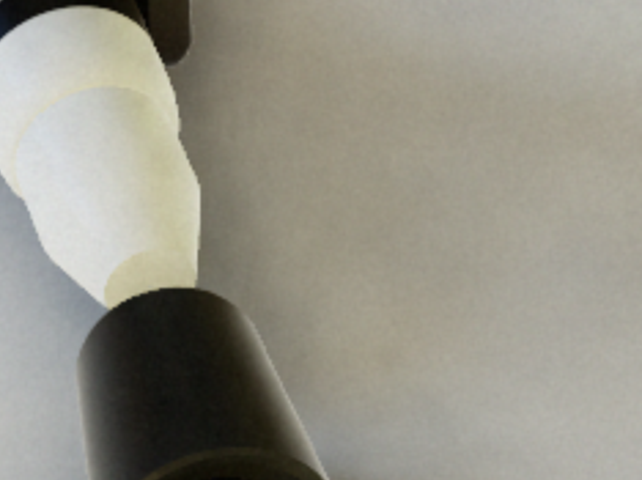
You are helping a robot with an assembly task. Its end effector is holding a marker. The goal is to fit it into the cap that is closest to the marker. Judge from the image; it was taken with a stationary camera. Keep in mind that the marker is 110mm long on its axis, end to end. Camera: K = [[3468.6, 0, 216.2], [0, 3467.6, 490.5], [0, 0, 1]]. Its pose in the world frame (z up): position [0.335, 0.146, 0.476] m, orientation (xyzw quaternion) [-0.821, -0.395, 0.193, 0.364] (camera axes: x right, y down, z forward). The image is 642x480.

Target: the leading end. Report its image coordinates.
(150, 286)
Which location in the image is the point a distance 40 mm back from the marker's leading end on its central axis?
(37, 13)
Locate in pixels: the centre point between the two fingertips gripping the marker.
(23, 36)
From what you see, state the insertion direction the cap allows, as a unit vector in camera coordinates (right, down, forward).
[0.19, 0.63, -0.75]
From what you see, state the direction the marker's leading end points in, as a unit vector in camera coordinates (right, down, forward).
[0.27, 0.67, -0.69]
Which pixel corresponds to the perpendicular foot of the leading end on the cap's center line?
(145, 287)
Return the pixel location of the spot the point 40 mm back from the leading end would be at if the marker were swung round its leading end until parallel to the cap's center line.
(75, 31)
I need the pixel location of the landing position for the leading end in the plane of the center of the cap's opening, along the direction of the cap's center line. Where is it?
(172, 361)
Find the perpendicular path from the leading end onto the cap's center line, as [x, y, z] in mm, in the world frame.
[-0.2, -0.3, 0.0]
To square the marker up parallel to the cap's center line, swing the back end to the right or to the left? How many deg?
Right, 4°
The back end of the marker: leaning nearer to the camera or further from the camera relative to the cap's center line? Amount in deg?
Nearer, 5°
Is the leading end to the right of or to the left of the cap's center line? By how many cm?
Right, 0.04 cm
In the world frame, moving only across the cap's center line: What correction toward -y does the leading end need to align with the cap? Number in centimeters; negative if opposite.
0.03
